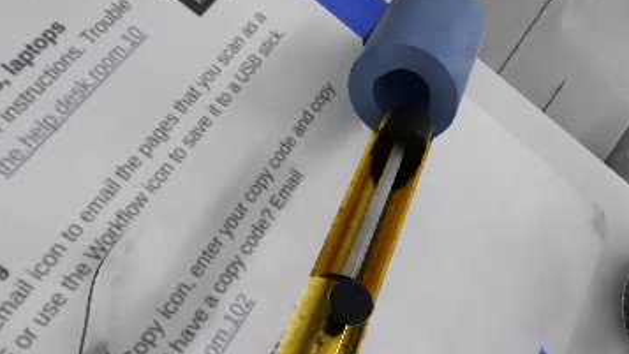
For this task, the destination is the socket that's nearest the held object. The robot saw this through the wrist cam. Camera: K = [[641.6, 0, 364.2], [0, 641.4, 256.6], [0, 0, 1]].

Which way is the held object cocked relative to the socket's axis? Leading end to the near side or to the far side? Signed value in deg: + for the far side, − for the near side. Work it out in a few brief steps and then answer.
If it were straight, the held object would be seen about 36° from end-on
It's seen about 42° from end-on
Its rear end leans 42 - 36 = 6° to the far side, so its leading end points to the near side
Answer: -6
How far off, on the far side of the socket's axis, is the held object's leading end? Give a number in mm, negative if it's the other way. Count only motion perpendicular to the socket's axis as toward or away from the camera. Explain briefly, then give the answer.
Leading end at (408,122), socket at (401,96)
Gap along the axis ≈ 4.9 mm
Pushed straight in, it lands at (412,114)
Its miss has a component of 11.5 px to the far side
Scale that way ≈ 2.67 px/mm
Offset = 11.5 / 2.67 = 4.3 mm
Answer: 4.3
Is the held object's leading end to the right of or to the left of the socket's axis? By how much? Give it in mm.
Right, 5.4 mm
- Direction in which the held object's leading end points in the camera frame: [0.29, -0.76, 0.58]
